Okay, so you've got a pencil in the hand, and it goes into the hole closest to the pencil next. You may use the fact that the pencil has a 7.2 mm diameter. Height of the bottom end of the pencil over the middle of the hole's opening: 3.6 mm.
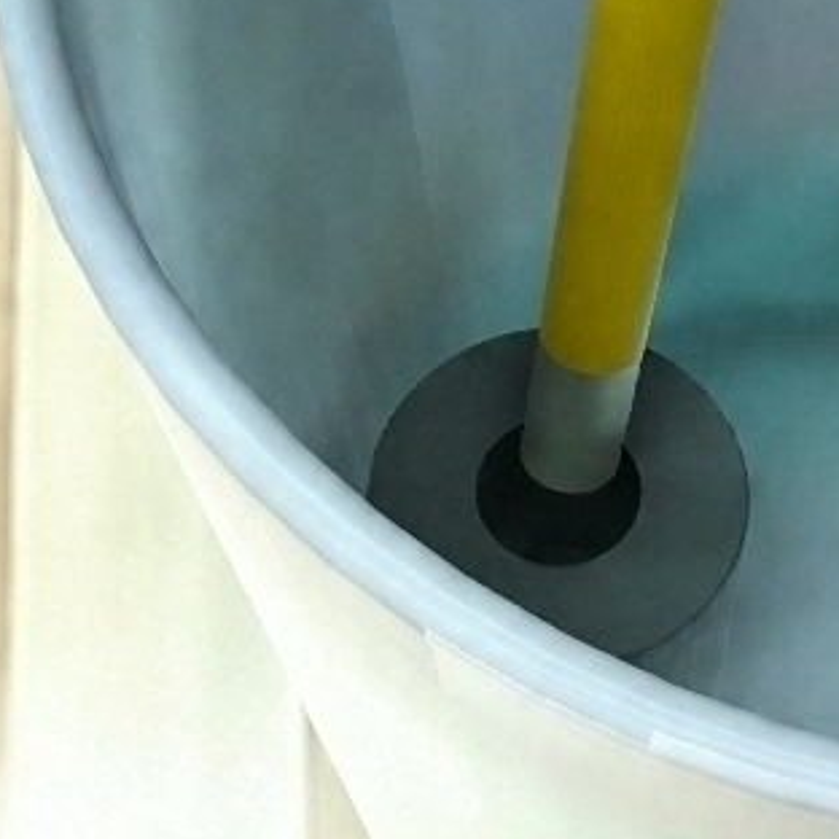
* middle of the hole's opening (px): (558, 490)
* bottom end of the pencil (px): (566, 470)
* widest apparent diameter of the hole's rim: 166 px
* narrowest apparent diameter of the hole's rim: 148 px
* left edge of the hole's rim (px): (475, 489)
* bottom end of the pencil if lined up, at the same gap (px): (558, 468)
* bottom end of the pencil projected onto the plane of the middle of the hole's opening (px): (566, 492)
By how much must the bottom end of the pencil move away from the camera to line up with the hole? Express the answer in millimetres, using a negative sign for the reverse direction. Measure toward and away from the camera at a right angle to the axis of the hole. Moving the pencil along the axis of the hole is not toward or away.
0.2
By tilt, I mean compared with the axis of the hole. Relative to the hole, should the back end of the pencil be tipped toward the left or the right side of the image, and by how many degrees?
Toward the left side, 6.5 degrees
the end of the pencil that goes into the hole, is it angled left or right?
left
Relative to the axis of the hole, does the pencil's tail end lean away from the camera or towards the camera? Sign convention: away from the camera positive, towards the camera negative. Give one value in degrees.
11.0
